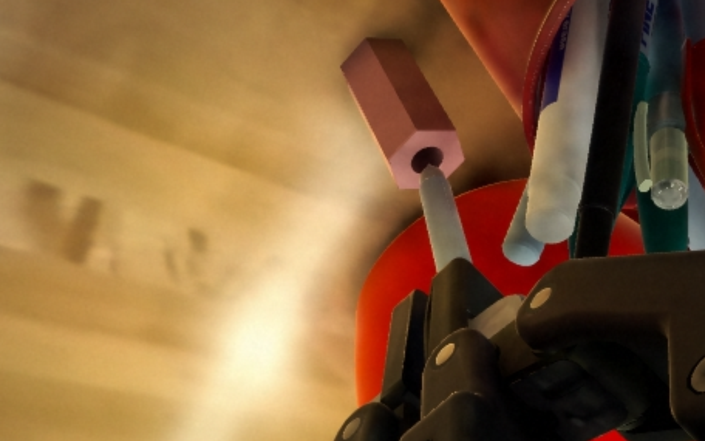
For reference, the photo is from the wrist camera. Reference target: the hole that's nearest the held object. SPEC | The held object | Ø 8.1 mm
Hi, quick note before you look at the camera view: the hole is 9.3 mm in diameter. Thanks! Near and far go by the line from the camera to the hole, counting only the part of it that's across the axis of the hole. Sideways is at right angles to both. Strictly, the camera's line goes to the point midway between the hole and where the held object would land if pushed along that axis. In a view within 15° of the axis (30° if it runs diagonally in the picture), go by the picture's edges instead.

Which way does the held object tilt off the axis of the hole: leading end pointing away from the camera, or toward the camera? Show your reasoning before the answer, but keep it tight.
Leading end at [428, 164]
30 mm back along its center line: [443, 222]
If it were straight, that would be at [470, 240]
The difference has a component of 24.4 px toward the camera
At about 2.67 px/mm, that's 24.4 / 2.67 = 9.1 mm
Its rear end leans asin(9.1 / 30) = 18° that way, so its leading end points away from the camera
So: away
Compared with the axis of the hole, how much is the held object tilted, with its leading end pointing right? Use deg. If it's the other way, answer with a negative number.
7
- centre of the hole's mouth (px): [427, 160]
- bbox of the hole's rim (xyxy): [410, 146, 443, 174]
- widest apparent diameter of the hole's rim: 35 px
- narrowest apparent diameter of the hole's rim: 25 px
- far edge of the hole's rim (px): [433, 171]
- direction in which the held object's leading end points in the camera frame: [-0.13, -0.54, 0.83]
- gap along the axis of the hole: 1.4 mm
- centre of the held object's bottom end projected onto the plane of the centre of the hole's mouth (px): [427, 161]
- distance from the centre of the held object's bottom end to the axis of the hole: 0.3 mm
